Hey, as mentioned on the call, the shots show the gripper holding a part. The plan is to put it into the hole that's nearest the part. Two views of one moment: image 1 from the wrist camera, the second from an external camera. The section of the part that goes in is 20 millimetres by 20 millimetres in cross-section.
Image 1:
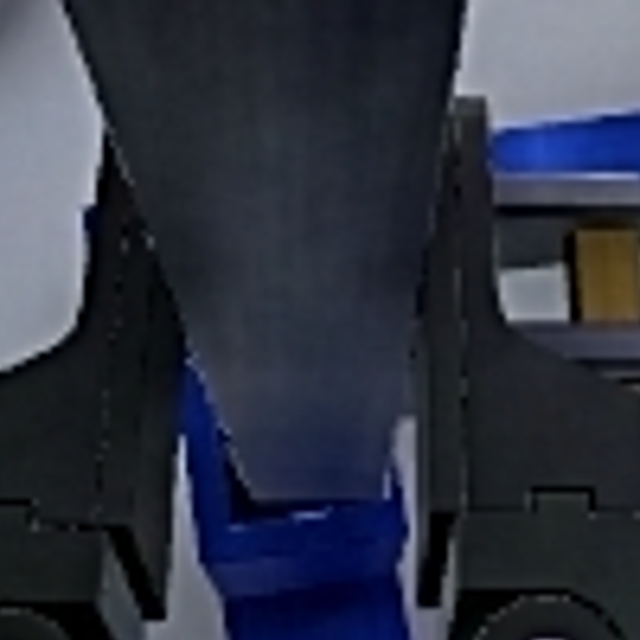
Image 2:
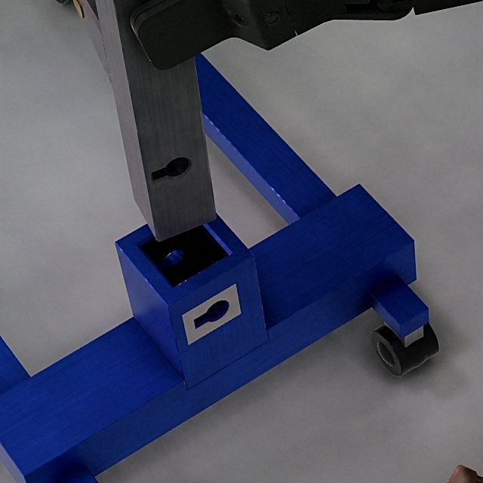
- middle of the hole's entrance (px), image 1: [288, 448]
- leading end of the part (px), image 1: [318, 434]
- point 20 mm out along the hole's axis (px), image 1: [284, 415]
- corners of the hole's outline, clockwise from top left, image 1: [210, 392], [346, 371], [369, 505], [229, 526]
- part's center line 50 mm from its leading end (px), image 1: [309, 336]
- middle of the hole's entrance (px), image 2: [183, 248]
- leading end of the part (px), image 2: [175, 209]
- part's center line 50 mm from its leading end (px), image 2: [157, 100]
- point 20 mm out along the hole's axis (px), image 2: [175, 208]
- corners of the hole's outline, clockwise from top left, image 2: [137, 243], [194, 211], [230, 253], [172, 286]
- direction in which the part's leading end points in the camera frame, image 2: [0.08, 0.62, 0.78]
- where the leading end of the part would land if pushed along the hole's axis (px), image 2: [181, 236]
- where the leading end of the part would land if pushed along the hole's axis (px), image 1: [319, 455]

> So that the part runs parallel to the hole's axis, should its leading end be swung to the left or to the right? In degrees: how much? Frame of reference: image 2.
right, 1.5°

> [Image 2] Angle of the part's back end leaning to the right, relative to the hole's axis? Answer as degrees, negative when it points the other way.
1.5

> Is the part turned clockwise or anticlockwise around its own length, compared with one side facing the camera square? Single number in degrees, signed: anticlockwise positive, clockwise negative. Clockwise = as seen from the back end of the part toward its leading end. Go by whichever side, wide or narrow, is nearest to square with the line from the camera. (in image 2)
15.6

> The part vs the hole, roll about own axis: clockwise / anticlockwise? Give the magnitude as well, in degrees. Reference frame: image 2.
clockwise, 9.2°

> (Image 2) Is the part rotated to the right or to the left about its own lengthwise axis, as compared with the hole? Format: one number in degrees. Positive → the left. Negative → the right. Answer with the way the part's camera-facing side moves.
9.2

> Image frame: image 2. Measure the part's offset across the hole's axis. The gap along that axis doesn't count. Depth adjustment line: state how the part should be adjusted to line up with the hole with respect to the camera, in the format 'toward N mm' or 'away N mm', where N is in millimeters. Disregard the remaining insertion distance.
toward 5 mm

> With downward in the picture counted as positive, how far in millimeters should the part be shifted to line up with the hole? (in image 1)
-1 mm

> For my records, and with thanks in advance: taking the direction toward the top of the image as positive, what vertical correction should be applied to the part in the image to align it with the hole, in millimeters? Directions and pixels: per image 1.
+1 mm

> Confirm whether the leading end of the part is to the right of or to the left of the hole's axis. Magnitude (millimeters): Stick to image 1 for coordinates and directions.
right, 5 mm

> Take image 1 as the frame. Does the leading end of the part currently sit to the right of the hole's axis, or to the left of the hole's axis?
right
